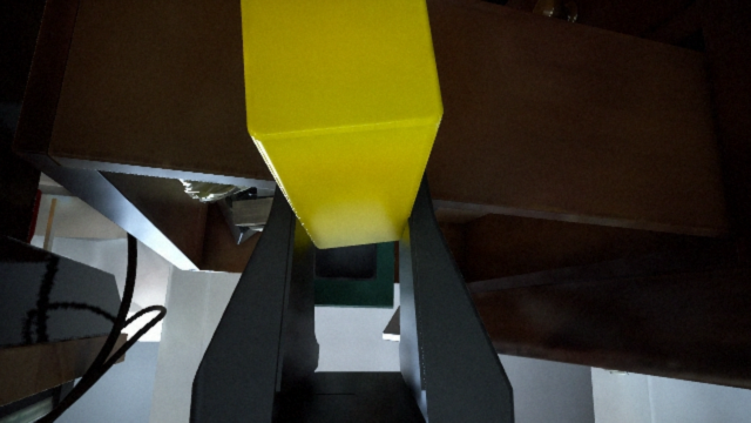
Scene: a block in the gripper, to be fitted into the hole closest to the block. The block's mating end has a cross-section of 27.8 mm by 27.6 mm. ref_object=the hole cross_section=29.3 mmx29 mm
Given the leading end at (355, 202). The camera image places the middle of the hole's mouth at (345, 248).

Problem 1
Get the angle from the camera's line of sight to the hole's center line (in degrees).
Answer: 11 degrees

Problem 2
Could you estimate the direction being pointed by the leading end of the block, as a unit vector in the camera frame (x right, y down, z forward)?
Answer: [-0.02, 0.25, 0.97]

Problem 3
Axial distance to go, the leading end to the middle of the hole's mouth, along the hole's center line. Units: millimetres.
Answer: Unclear from nearly end-on: about 67 to 91 mm. A look from the side would help.

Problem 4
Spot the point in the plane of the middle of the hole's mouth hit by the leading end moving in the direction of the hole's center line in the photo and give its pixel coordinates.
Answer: (369, 246)

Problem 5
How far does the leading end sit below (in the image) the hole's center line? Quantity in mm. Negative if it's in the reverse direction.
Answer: -0.6

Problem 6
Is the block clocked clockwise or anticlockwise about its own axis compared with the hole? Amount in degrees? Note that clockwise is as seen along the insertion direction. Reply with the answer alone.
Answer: anticlockwise, 8 degrees

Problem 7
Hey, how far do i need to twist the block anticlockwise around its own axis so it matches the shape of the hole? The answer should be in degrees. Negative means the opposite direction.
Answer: -8

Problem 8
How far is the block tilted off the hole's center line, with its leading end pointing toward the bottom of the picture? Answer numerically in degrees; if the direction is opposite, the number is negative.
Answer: +1

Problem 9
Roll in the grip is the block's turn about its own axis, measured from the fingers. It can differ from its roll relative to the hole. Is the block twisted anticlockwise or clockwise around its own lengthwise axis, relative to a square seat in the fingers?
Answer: anticlockwise

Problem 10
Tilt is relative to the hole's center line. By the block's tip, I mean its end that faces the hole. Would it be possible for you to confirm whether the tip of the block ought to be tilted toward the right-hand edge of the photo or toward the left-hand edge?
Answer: It ought to be tilted toward the right-hand edge.

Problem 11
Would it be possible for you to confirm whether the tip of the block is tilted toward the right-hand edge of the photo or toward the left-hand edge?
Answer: It is tilted toward the left-hand edge.
